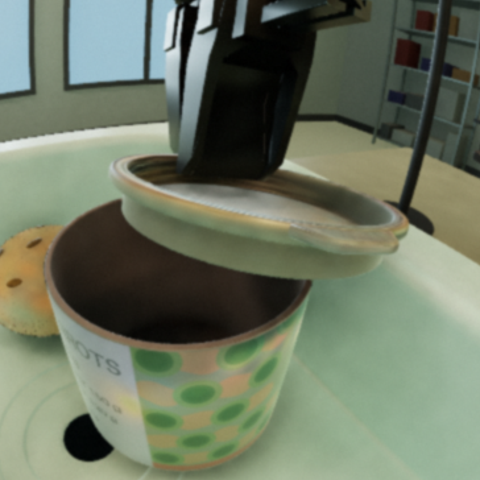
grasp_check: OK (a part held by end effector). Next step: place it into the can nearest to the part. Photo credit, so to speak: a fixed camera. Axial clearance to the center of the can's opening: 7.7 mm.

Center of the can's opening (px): (178, 246)
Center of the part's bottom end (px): (254, 220)
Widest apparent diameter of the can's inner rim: 255 px
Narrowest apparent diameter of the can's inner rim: 150 px
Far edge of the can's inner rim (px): (191, 193)
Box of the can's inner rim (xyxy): [51, 193, 306, 343]
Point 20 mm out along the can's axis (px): (180, 164)
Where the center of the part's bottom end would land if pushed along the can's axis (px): (250, 249)
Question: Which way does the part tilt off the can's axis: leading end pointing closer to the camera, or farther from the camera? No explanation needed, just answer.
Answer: Closer
